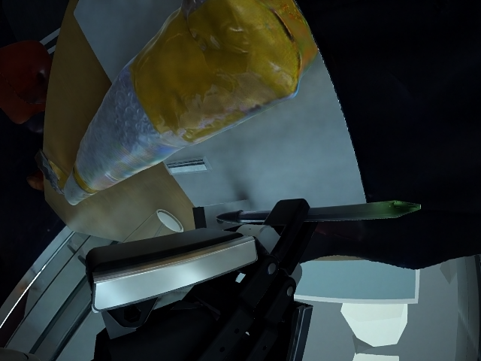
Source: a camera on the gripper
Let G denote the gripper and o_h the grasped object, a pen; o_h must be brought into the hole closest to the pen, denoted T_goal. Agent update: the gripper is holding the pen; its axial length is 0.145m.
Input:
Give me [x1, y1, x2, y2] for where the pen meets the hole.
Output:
[180, 160, 280, 260]
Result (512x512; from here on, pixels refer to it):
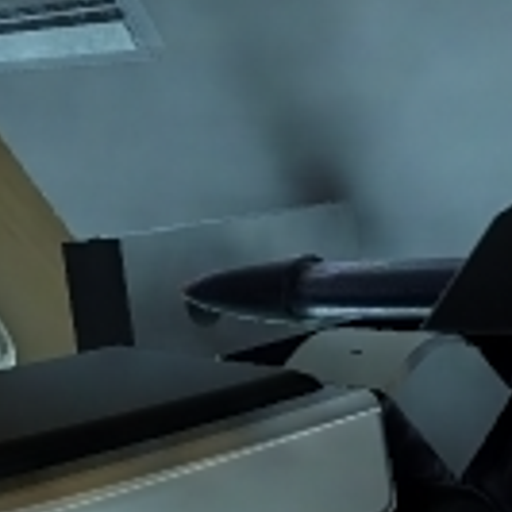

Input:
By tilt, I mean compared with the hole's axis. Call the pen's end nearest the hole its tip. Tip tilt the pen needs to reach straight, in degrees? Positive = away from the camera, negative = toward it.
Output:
-7°

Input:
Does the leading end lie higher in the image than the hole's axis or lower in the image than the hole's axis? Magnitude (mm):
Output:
2 mm higher

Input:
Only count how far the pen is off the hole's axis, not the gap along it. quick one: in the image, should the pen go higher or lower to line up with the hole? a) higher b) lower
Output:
b

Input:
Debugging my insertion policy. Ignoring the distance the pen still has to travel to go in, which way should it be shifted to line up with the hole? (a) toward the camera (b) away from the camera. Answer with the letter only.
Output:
b

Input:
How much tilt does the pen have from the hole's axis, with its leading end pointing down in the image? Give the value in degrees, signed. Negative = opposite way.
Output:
-1

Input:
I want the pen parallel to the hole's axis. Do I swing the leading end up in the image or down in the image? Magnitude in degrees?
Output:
1 degree down

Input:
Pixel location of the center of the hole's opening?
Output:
(205, 302)

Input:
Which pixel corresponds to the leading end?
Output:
(185, 291)

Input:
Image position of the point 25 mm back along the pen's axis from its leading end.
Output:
(287, 288)

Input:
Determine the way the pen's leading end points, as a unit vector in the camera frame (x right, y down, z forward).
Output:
[-0.66, 0.14, 0.74]

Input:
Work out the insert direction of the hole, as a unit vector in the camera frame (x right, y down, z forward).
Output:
[-0.74, 0.15, 0.65]

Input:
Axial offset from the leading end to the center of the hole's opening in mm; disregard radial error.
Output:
4 mm
